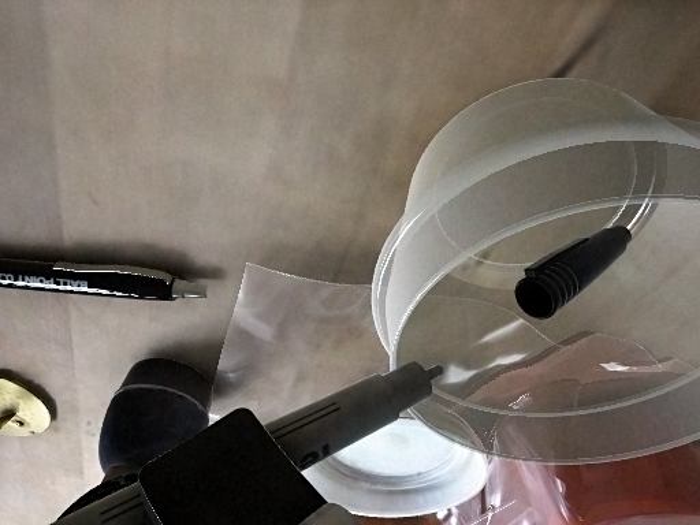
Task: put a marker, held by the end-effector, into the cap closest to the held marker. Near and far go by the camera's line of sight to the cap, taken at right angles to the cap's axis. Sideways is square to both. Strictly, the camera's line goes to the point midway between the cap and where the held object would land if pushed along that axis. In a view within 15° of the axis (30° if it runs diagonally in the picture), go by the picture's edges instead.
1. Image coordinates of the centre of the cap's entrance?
(534, 299)
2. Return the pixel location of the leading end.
(442, 368)
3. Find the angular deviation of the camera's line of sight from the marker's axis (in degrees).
58
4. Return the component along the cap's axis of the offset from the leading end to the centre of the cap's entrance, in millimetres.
36
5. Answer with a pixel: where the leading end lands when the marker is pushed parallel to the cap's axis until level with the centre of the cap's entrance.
(527, 305)
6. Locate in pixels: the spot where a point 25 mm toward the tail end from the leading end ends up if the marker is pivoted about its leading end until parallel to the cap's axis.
(365, 425)
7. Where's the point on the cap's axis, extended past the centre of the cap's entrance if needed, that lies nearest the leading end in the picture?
(448, 362)
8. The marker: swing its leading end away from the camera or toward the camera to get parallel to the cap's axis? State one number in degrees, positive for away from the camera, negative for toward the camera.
3
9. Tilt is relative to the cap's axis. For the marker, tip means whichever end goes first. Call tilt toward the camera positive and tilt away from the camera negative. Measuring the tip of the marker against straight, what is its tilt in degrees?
+3°
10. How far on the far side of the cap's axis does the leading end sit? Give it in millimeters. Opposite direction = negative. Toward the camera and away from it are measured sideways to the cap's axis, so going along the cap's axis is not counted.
3
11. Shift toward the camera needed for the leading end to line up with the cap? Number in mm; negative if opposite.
3
